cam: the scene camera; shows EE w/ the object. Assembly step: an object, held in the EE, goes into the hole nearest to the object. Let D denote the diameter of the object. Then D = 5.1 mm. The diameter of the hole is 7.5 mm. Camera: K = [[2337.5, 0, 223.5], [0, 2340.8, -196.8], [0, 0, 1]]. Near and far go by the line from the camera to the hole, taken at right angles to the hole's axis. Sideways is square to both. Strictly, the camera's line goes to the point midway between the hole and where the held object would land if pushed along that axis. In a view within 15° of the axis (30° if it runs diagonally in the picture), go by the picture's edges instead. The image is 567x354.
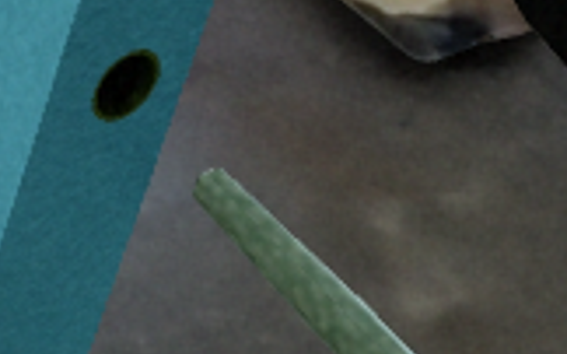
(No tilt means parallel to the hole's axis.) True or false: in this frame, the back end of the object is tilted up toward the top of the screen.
False
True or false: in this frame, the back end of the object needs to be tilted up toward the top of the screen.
True
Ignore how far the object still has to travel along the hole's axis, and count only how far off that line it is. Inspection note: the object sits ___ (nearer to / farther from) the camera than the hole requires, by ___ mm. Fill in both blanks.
Farther from, 1.3 mm
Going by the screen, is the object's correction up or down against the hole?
The correction is up on the screen.
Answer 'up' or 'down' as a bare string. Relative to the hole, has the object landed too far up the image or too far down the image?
down
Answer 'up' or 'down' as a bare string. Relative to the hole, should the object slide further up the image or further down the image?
up
